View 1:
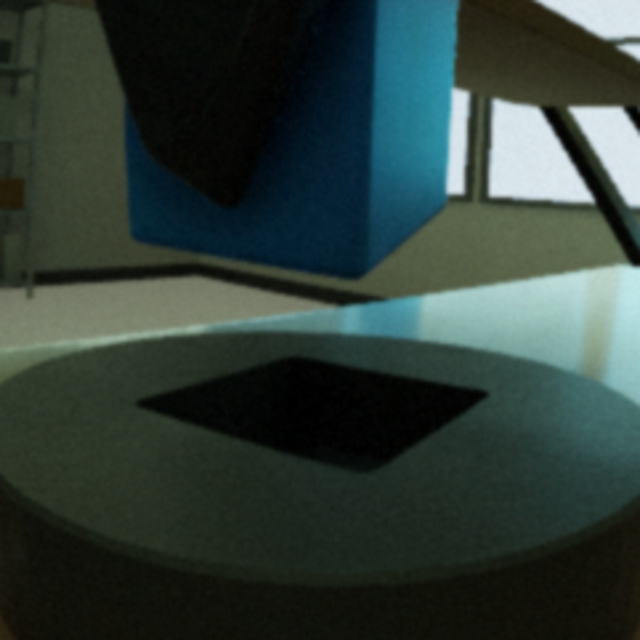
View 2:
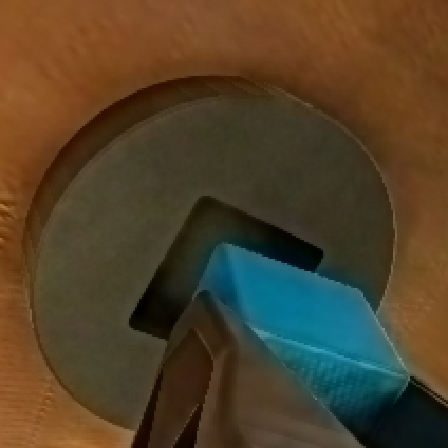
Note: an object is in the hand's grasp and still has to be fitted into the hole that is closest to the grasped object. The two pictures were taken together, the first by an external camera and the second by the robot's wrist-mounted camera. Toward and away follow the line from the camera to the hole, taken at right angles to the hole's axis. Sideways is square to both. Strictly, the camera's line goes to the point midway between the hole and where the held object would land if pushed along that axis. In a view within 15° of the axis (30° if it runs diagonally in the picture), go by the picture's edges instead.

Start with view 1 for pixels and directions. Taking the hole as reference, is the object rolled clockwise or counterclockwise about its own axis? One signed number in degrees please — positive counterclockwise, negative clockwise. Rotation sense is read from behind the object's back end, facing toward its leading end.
+8
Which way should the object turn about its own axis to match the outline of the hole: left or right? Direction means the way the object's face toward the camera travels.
Left
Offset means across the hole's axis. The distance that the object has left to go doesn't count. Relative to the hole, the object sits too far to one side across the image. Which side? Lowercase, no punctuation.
left
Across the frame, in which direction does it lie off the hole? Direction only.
left
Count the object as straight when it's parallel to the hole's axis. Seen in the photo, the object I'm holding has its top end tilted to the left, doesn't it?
Yes
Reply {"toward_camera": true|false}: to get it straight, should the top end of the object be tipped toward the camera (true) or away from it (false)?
{"toward_camera": false}
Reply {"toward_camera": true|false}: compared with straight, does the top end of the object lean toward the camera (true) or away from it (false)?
{"toward_camera": true}
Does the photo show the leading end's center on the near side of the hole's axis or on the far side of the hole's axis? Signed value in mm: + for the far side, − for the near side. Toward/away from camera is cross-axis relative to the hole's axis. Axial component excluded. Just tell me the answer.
-1.4
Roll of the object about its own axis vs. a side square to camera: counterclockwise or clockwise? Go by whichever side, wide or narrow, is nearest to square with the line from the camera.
Clockwise
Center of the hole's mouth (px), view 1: (321, 400)
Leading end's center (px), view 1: (298, 226)
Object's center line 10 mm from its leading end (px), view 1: (298, 142)
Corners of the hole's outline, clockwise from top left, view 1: (128, 403), (293, 355), (494, 392), (368, 475)
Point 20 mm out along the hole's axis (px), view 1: (327, 240)
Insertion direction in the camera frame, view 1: [-0.06, 1.00, 0.06]
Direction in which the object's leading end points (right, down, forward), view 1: [-0.05, 0.96, 0.28]
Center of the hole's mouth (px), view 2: (229, 287)
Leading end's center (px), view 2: (261, 327)
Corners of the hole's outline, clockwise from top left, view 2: (201, 192), (327, 251), (251, 367), (125, 326)
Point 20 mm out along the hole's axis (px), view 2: (264, 336)
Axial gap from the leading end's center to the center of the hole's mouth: 21.7 mm
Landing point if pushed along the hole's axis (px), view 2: (222, 275)
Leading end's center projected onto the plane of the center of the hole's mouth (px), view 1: (292, 403)
